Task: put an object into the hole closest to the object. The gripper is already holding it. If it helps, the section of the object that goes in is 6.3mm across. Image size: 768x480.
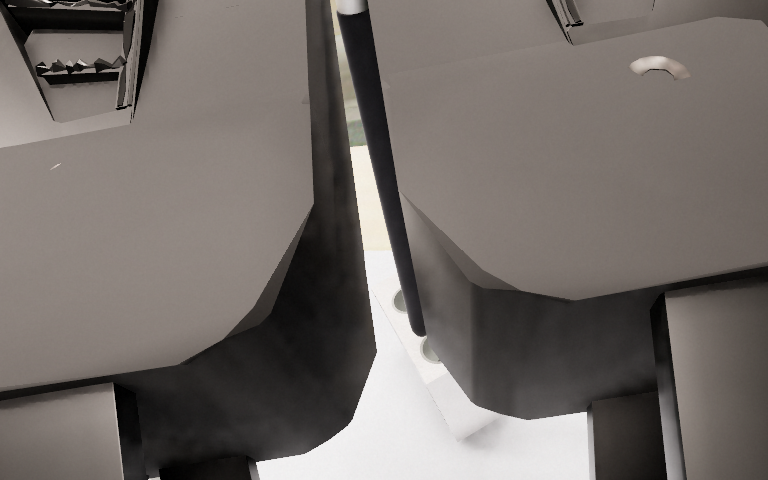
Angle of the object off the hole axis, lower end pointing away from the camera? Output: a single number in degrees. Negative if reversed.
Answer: 3

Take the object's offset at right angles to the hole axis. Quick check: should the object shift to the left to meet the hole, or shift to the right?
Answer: It should shift to the right.

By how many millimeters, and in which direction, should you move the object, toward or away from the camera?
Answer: 4.8 mm toward the camera

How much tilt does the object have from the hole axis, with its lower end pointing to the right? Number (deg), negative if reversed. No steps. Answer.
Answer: -9

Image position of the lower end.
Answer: (422, 333)

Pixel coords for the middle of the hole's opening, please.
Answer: (439, 346)

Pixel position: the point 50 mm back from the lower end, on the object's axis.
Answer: (397, 210)

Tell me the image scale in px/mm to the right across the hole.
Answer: 3.4

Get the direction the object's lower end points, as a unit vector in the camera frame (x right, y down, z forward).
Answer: [0.16, 0.69, 0.70]

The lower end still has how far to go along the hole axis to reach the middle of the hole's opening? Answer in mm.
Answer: 2.8 mm

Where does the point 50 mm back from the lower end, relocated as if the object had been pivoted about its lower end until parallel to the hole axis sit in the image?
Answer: (363, 215)

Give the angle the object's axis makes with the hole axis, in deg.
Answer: 9°
